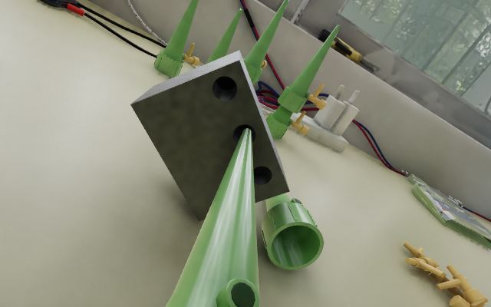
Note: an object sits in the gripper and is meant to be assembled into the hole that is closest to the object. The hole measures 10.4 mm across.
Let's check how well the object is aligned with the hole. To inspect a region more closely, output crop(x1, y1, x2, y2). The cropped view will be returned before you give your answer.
crop(190, 70, 290, 170)
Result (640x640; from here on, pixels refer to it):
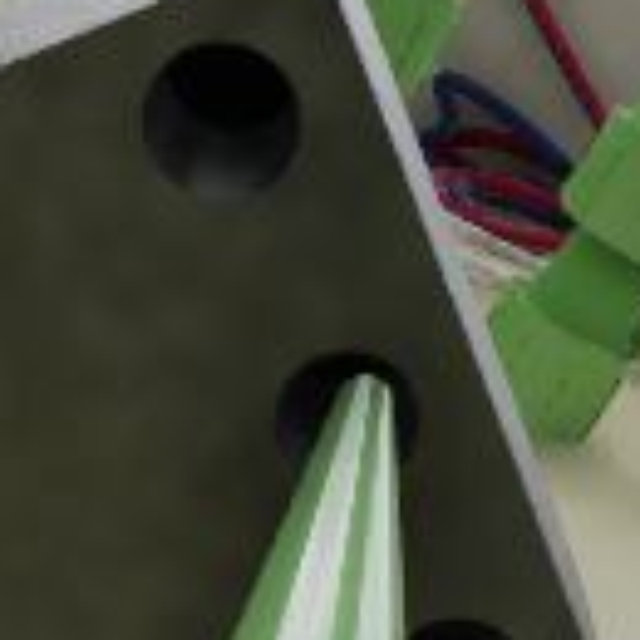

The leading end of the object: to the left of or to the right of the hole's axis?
Right

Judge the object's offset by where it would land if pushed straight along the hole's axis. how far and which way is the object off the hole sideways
1 mm right

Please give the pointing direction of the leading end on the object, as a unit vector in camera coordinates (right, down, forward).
[0.10, -0.57, 0.81]

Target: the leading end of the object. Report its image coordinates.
(367, 392)

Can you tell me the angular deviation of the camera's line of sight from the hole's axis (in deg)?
22°

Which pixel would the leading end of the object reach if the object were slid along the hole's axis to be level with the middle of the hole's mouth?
(366, 380)

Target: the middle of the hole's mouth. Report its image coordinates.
(347, 420)

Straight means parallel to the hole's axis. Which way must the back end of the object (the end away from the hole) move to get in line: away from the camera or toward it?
Toward it

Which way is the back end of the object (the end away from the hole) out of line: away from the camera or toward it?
Away from the camera

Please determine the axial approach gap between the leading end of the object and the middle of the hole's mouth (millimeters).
2 mm

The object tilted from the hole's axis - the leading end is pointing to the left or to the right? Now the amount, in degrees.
Right, 7°

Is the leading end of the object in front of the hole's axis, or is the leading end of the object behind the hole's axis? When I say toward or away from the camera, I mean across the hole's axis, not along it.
In front

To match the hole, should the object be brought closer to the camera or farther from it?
Farther
